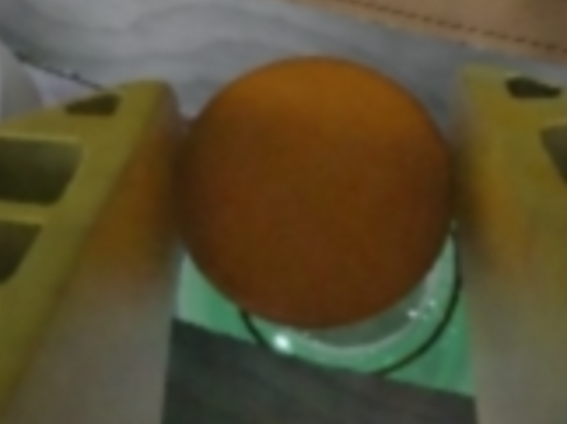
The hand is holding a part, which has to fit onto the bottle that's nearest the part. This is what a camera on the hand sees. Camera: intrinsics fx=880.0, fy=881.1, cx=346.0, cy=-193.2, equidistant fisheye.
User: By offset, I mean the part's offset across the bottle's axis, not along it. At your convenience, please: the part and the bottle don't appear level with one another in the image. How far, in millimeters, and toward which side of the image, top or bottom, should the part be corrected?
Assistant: Toward the bottom, 6.0 mm
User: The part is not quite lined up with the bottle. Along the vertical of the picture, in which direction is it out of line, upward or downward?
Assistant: Upward
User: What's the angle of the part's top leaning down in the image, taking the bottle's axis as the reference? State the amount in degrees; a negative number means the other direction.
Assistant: 4
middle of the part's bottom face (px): [315, 203]
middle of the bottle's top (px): [346, 257]
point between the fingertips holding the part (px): [314, 111]
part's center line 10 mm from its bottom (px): [314, 191]
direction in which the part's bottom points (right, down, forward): [-0.02, 0.55, 0.84]
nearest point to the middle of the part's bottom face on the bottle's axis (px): [346, 254]
